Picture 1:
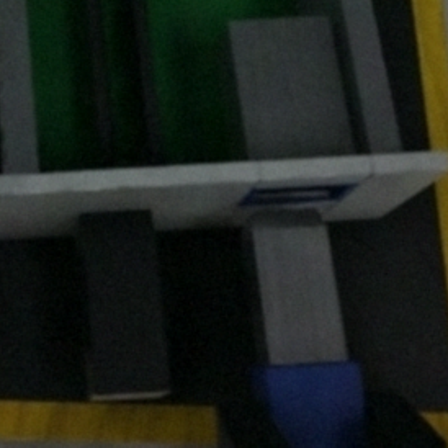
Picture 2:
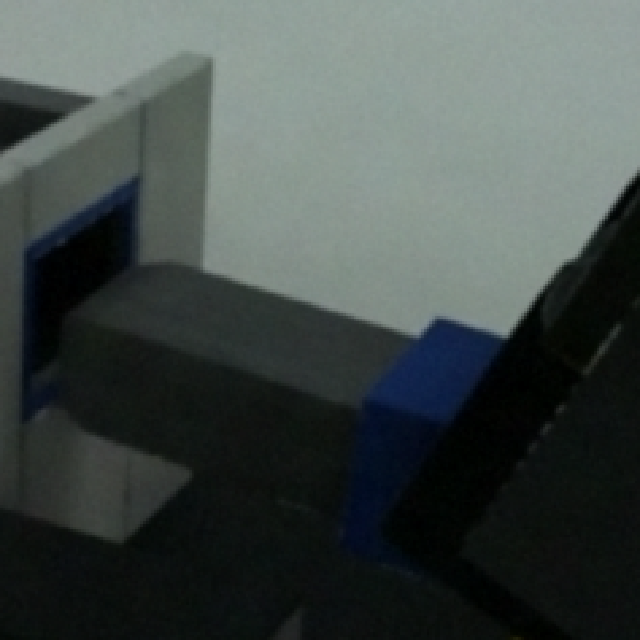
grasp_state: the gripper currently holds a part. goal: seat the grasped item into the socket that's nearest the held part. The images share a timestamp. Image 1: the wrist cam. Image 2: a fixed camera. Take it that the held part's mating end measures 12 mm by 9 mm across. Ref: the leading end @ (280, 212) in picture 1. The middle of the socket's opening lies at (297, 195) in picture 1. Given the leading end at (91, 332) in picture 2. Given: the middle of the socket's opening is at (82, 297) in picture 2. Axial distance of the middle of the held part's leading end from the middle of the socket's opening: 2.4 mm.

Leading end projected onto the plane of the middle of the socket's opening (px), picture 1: (277, 197)
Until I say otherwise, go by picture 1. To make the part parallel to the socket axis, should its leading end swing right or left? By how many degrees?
Left, 1°
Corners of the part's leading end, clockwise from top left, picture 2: (58, 312), (132, 256), (122, 352), (49, 412)
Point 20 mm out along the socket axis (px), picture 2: (335, 360)
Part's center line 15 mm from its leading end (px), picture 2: (281, 395)
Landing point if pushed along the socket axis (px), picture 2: (62, 325)
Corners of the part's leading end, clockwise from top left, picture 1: (241, 217), (250, 211), (320, 206), (308, 213)
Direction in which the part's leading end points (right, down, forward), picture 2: [-0.90, -0.27, 0.34]
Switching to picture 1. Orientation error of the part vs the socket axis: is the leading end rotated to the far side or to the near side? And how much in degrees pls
Near side, 4°
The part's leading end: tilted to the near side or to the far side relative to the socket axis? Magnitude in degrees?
Near side, 4°
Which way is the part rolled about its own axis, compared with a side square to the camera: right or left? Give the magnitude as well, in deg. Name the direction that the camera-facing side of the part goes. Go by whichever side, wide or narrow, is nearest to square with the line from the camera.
Right, 13°
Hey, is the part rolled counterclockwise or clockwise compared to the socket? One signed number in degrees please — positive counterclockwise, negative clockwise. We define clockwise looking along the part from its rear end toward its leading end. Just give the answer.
+1
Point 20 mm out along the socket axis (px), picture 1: (319, 325)
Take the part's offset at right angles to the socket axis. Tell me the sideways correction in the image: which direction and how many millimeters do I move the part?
Right, 3.1 mm
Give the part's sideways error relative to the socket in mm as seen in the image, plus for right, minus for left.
-3.1 mm
